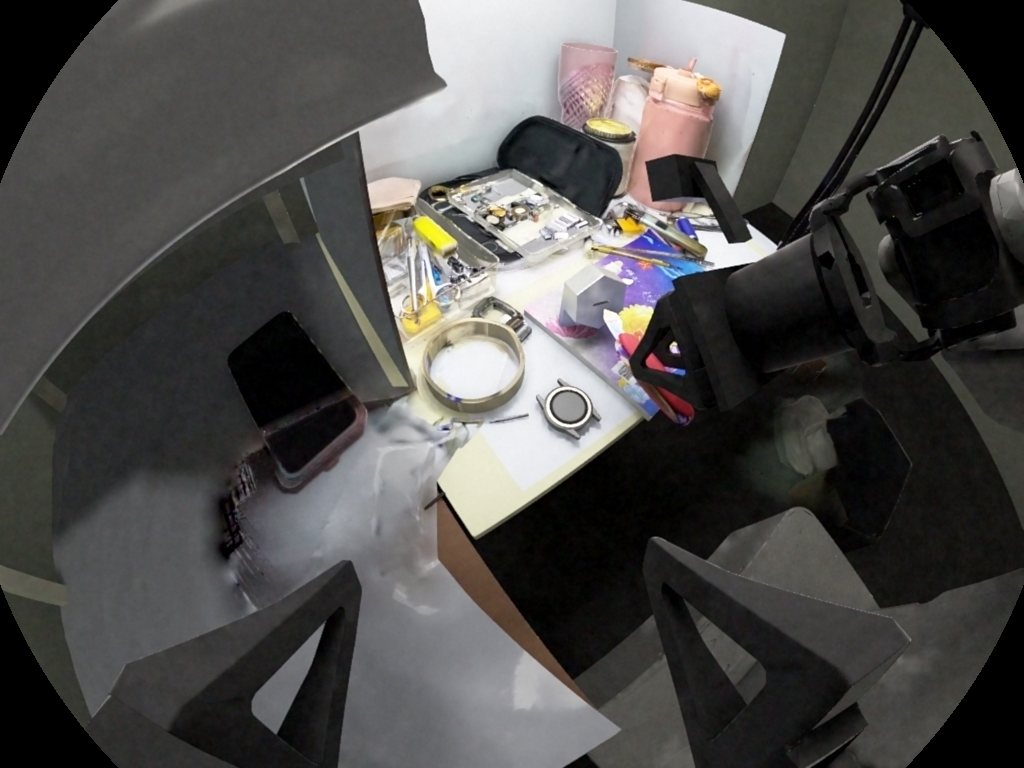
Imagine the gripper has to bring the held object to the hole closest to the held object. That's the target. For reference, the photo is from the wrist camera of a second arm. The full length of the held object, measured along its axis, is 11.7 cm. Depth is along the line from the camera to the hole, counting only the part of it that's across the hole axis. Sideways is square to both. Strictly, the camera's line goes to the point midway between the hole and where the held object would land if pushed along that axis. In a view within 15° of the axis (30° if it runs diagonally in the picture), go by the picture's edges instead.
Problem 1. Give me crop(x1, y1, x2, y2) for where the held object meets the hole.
crop(560, 260, 660, 360)
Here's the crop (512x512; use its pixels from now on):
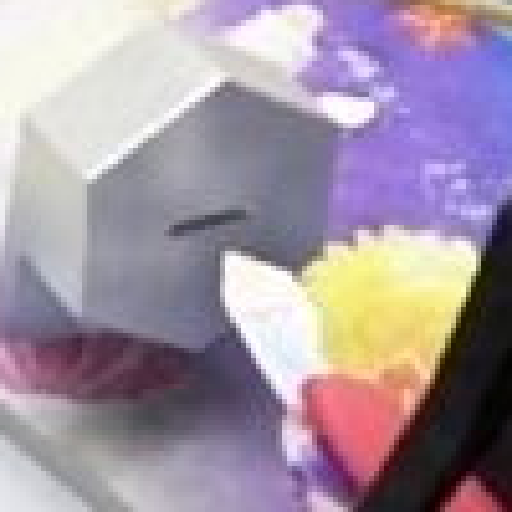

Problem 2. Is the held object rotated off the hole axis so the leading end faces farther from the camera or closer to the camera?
closer

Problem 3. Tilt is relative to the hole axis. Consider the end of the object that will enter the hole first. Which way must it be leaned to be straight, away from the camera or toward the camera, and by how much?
Away from the camera, 10°

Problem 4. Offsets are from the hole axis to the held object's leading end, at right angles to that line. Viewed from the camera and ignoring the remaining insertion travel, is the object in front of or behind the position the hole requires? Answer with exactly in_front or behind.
behind

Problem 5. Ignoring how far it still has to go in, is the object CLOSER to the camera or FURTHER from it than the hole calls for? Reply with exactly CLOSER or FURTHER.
FURTHER
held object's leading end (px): (227, 254)
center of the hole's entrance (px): (211, 220)
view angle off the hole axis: 45°
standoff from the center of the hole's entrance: 3.1 mm
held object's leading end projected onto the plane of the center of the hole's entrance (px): (217, 244)
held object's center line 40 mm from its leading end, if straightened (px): (360, 399)
